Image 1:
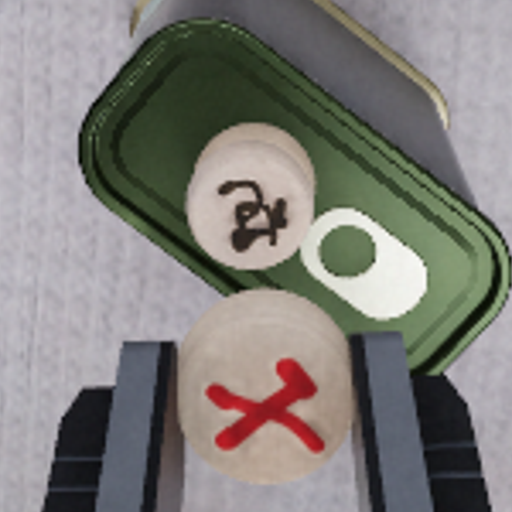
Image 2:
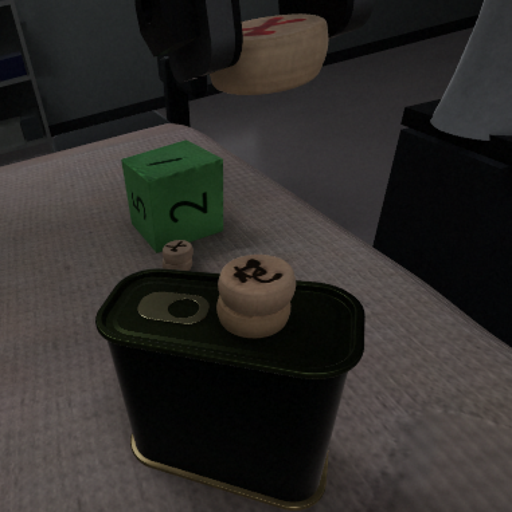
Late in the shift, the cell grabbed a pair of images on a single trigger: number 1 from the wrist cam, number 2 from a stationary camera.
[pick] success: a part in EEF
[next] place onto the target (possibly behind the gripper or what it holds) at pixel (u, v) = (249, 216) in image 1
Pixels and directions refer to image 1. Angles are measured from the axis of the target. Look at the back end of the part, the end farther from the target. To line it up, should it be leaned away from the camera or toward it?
Away

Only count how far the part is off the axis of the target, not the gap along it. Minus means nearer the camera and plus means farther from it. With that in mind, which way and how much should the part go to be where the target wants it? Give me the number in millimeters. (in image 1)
+6.0 mm

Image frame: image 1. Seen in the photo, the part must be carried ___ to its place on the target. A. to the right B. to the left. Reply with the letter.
B

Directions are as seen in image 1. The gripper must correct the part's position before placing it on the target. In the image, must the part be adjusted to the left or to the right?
To the left
